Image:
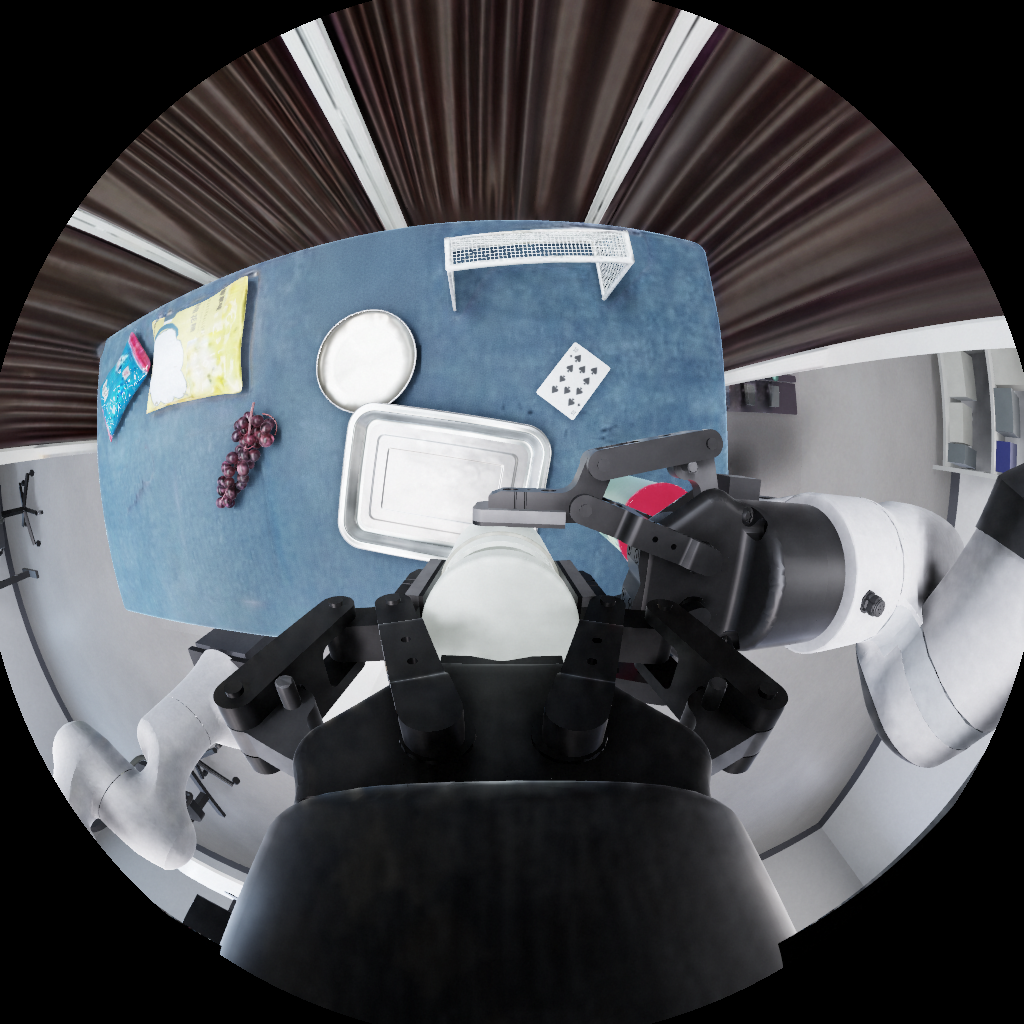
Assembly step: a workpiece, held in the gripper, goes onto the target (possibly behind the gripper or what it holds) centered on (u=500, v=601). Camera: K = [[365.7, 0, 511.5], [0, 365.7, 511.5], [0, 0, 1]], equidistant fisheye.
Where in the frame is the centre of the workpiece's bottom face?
(500, 621)
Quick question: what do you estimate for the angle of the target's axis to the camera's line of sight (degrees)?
24
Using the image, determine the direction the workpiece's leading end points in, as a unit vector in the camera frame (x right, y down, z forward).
[-0.03, -0.10, 0.99]
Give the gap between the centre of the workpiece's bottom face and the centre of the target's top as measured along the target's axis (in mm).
5.4
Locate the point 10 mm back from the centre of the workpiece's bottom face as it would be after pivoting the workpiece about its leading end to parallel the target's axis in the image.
(500, 635)
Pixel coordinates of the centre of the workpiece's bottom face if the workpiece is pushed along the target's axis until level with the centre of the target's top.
(500, 615)
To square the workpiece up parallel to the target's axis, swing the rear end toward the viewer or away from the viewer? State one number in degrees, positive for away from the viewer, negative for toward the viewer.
5
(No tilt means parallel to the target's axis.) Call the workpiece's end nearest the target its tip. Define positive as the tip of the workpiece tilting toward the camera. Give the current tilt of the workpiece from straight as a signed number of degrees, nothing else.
-5
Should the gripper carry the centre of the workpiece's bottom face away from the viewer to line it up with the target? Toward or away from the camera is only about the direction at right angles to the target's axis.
no
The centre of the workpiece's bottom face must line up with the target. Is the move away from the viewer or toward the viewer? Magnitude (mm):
5.7 mm toward
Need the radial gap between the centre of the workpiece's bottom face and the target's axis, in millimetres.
5.7
